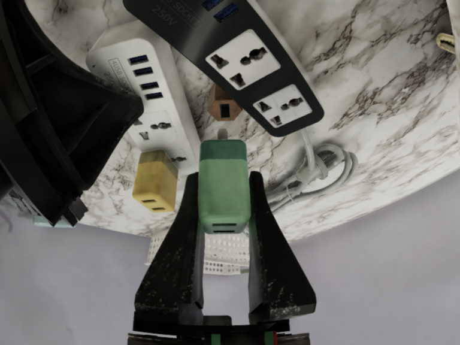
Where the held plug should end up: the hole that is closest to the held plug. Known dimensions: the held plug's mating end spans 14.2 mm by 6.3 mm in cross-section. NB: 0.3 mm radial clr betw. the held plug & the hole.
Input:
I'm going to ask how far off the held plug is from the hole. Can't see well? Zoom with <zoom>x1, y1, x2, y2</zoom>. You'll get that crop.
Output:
<zoom>150, 40, 310, 200</zoom>
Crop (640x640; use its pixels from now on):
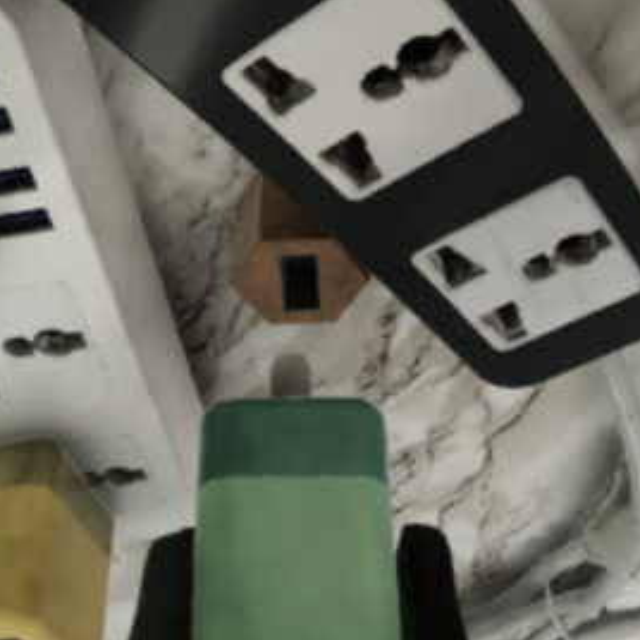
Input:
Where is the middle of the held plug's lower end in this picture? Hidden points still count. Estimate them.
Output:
[290, 377]
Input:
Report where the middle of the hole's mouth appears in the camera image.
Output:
[299, 283]
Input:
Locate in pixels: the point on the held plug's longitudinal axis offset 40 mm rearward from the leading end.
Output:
[293, 605]
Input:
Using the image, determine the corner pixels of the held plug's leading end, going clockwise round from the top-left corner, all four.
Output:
[273, 352], [306, 352], [305, 401], [274, 401]
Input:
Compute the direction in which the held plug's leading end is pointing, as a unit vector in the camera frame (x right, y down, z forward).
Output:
[-0.03, -0.90, 0.43]
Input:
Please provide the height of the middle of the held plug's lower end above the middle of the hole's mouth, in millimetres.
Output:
29.7 mm
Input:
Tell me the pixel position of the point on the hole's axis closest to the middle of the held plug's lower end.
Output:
[299, 407]
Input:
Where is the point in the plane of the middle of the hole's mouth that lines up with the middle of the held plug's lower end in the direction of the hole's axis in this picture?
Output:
[291, 253]
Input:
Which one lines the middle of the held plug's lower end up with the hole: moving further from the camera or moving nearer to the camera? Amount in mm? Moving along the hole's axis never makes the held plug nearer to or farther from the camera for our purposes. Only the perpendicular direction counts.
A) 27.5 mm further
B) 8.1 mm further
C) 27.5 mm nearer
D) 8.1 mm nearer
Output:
B
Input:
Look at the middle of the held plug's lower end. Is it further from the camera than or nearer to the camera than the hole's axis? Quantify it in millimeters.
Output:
nearer, 8.1 mm
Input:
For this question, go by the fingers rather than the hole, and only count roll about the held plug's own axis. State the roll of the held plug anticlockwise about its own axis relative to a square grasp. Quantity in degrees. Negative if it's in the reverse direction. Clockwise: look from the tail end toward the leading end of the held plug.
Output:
-1
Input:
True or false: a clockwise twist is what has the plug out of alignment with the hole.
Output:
True
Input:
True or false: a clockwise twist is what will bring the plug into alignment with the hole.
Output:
False
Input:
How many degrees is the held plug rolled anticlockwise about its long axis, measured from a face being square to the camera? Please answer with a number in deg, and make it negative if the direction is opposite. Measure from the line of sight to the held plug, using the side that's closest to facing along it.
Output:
-1
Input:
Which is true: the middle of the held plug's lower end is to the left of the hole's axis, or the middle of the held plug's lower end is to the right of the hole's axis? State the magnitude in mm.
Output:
left, 1.7 mm
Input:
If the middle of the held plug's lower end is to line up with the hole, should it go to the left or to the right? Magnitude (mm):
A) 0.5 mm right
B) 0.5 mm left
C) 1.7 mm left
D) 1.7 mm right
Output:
D
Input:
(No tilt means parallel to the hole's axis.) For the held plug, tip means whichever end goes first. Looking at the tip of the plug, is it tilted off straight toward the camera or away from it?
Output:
Toward
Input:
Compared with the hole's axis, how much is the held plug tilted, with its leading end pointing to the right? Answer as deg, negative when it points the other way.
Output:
-1
